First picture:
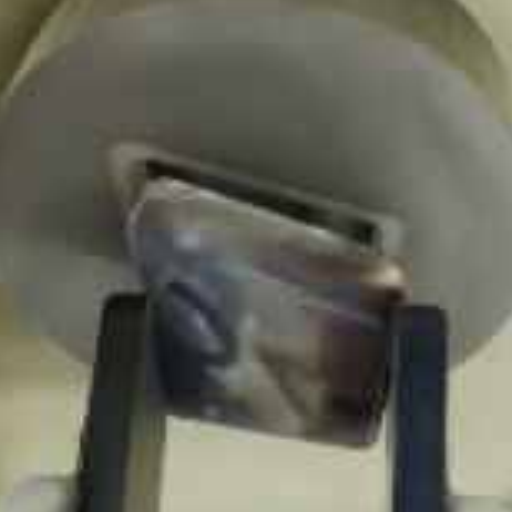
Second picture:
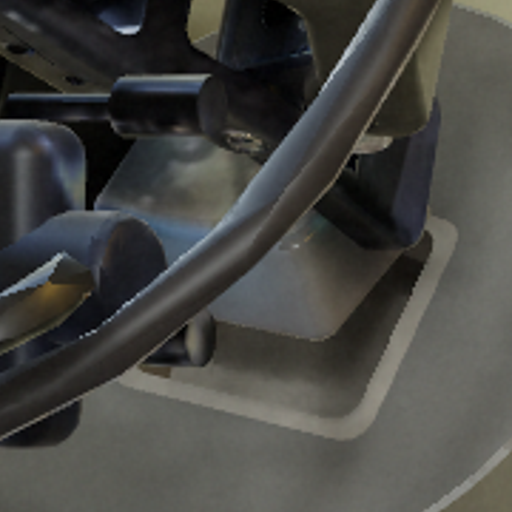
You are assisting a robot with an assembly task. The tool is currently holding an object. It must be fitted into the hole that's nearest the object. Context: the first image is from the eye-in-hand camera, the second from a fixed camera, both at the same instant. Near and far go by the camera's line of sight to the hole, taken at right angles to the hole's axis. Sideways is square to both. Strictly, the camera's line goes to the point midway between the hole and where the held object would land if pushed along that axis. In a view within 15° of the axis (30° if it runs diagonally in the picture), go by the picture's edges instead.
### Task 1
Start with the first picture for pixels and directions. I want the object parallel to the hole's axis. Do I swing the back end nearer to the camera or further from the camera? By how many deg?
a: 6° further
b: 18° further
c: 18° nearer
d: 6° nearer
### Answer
b
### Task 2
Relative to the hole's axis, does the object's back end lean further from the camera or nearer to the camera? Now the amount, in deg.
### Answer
Nearer, 18°
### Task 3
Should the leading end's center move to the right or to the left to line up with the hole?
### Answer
Left
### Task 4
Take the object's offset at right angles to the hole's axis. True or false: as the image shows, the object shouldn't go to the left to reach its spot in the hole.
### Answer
False
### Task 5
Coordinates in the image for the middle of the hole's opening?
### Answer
[252, 258]
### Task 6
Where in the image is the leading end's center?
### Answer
[266, 293]
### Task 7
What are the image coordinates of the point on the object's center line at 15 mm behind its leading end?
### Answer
[260, 344]
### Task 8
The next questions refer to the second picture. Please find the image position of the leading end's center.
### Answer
[269, 246]
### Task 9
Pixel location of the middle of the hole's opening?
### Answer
[273, 282]
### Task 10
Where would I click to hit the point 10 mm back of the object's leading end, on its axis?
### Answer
[249, 183]
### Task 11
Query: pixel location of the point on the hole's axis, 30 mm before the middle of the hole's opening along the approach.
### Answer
[182, 144]
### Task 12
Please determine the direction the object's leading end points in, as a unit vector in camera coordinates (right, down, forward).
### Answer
[0.24, 0.78, 0.57]
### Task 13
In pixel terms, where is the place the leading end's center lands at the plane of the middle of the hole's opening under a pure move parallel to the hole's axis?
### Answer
[292, 282]
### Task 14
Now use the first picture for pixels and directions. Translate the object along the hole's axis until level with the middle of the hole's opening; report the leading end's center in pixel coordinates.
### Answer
[269, 258]
